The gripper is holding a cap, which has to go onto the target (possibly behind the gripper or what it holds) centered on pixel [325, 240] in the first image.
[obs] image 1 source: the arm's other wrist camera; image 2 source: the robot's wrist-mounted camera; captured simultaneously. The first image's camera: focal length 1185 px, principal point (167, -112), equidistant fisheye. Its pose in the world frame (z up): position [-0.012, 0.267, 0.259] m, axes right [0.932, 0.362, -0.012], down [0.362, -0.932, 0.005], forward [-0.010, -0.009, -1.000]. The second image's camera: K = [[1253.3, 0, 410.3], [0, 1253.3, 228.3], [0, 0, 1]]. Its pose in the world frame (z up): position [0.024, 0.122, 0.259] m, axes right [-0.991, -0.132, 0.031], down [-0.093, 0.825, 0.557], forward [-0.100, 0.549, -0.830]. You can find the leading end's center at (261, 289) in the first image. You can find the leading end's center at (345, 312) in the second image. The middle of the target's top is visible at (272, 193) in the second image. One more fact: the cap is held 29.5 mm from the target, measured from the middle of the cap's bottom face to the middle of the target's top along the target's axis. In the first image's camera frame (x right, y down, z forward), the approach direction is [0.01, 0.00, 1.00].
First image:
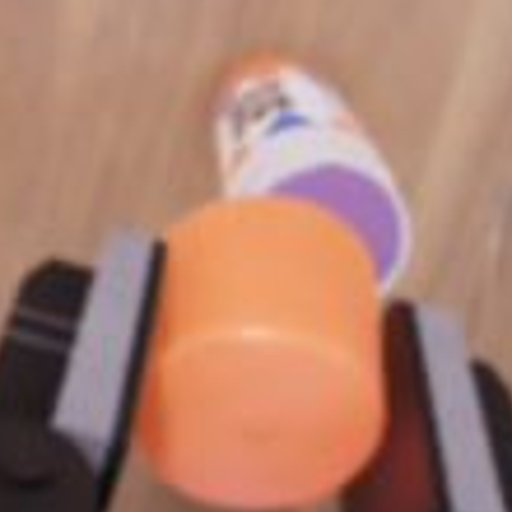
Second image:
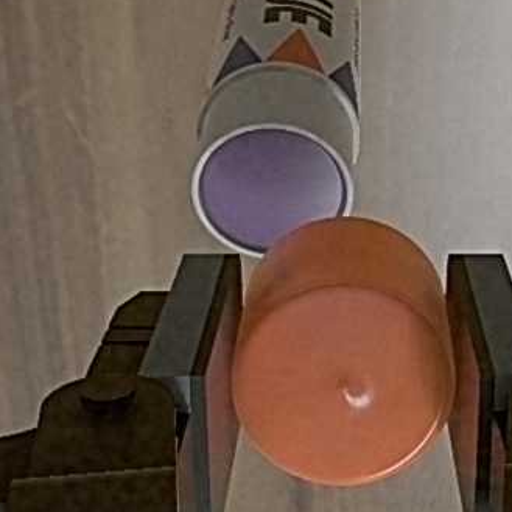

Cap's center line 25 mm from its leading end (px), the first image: (255, 430)
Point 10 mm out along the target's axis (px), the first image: (333, 262)
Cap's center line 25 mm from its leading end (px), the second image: (343, 388)
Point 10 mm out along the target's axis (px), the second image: (268, 230)
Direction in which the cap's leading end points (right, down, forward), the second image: [-0.04, -0.29, 0.96]
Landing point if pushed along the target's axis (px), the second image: (347, 195)
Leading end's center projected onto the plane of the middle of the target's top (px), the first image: (248, 220)
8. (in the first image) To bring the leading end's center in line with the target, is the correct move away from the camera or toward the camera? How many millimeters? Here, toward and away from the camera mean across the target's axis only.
Away, 6.3 mm
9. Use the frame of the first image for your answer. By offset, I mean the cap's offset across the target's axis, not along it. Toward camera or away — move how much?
6.3 mm away from the camera.
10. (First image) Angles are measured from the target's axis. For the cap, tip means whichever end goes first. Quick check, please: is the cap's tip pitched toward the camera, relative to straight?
Yes
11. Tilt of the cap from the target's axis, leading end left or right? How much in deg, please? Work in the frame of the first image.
Right, 9°
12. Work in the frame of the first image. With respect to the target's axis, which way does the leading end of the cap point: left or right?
Right
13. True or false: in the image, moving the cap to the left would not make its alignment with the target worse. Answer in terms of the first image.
False
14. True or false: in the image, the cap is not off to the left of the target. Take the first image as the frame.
False
